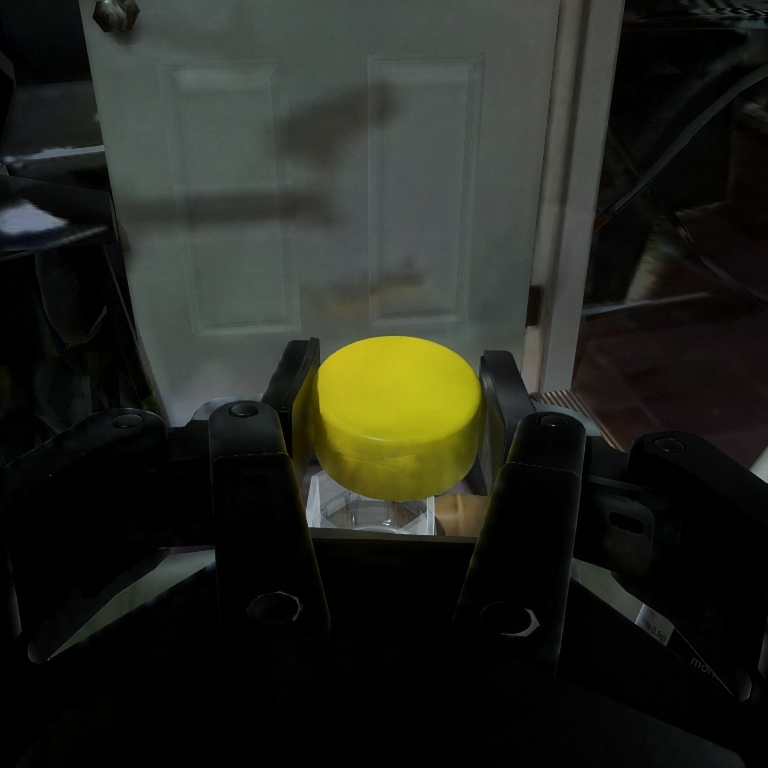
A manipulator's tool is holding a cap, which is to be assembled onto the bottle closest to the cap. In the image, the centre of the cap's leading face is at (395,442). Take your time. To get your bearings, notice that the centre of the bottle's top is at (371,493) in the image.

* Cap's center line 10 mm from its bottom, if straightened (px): (396,403)
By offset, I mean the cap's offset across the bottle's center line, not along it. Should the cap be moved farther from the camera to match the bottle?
No
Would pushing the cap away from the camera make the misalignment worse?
Yes
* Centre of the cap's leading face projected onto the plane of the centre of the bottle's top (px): (395,483)
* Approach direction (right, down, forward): [0.00, 0.84, 0.55]
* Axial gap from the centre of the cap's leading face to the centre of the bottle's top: 11.3 mm
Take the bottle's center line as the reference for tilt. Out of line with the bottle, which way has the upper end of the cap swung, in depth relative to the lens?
Toward the lens
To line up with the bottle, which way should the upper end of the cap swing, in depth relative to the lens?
Away from the lens
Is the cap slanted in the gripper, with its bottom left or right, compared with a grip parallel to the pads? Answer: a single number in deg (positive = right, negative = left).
+1
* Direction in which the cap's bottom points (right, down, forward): [-0.01, 0.78, 0.63]
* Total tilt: 6 degrees
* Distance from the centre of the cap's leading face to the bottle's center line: 6.1 mm
